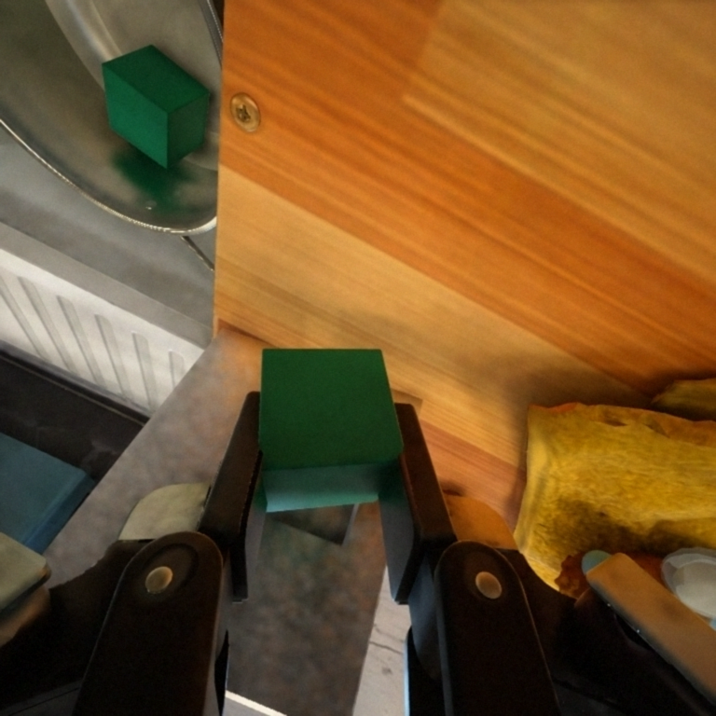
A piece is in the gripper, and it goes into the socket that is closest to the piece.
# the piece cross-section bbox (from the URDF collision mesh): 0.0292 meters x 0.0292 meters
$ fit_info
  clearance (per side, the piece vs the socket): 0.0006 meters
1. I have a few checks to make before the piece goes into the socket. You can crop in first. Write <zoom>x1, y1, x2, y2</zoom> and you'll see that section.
<zoom>190, 370, 430, 610</zoom>
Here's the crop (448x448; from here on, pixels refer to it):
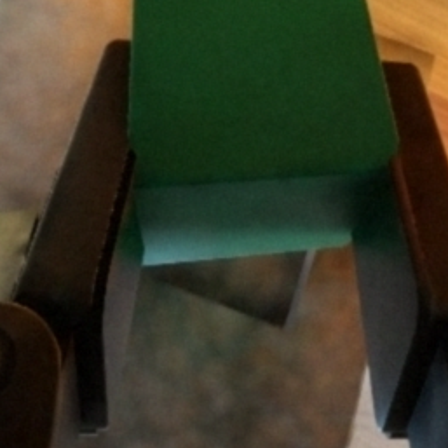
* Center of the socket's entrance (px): [233, 199]
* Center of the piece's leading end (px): [238, 155]
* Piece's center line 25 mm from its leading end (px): [256, 72]
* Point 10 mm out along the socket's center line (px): [238, 176]
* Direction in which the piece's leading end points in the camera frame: [-0.18, 0.61, 0.77]
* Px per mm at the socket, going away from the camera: 6.2
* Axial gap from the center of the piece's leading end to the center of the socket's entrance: 12.3 mm
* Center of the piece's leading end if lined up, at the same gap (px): [239, 171]
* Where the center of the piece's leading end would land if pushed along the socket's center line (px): [232, 184]
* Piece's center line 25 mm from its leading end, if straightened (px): [253, 74]
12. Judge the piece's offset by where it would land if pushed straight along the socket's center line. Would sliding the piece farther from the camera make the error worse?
Yes
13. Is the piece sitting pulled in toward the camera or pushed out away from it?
Pushed out away from the camera, 2.4 mm.
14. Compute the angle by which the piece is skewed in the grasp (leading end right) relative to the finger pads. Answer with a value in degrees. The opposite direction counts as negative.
-2
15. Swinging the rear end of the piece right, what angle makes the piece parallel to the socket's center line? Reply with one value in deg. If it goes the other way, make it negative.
-1
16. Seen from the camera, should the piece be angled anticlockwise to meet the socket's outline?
No
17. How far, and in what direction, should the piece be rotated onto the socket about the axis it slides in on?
25 degrees clockwise
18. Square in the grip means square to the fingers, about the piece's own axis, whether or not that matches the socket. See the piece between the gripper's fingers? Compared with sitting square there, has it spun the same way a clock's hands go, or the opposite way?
It has spun the opposite way to a clock's hands, by 8°.
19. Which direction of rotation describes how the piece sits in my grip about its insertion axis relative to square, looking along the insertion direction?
Counterclockwise
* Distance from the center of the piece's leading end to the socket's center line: 2.5 mm
